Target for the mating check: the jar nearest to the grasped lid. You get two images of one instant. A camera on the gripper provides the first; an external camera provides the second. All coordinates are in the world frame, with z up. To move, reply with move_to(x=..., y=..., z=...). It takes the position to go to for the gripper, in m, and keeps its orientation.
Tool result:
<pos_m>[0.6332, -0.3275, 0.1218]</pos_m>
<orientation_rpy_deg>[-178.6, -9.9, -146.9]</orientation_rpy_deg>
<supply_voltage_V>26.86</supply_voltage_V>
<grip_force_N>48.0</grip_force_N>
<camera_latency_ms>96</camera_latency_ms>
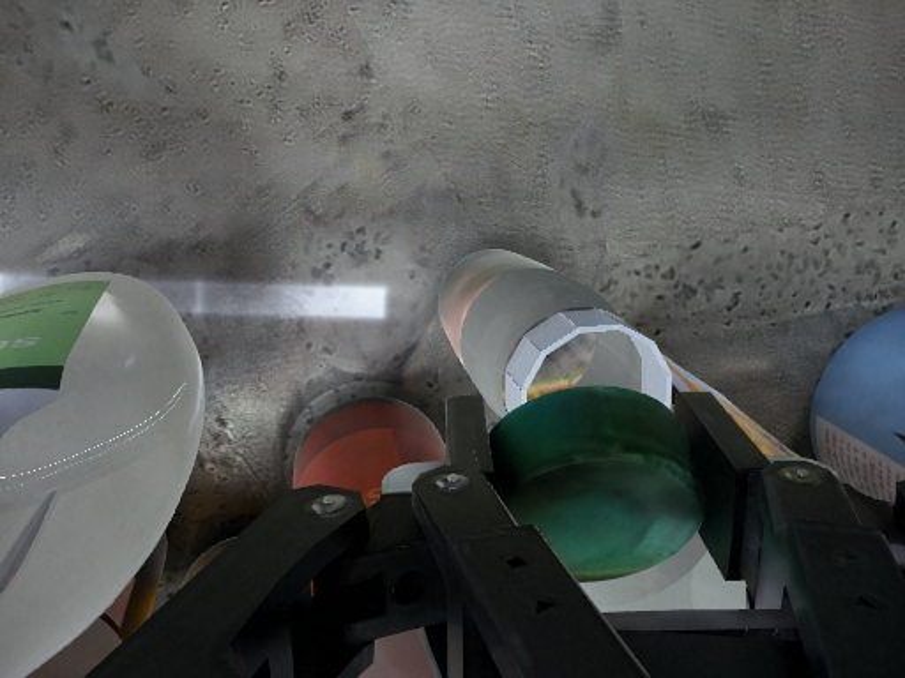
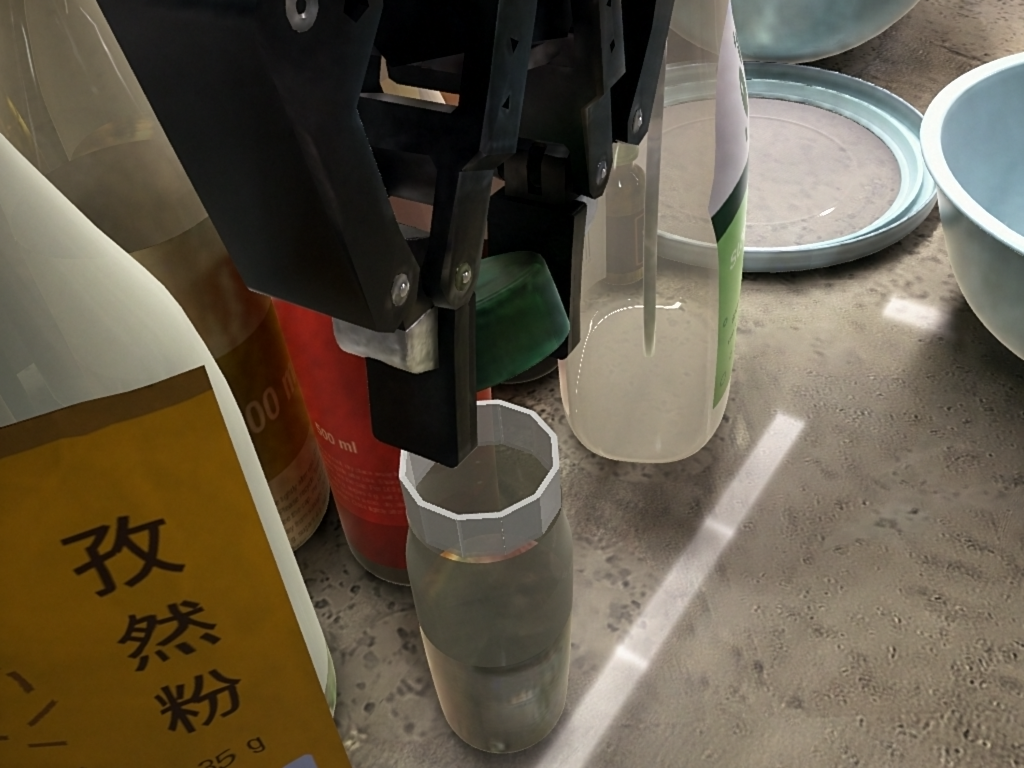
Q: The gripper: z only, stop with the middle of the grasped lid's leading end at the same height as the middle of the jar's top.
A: move_to(x=0.6332, y=-0.3275, z=0.1029)
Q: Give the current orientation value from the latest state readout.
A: [-178.6, -9.9, -146.9]
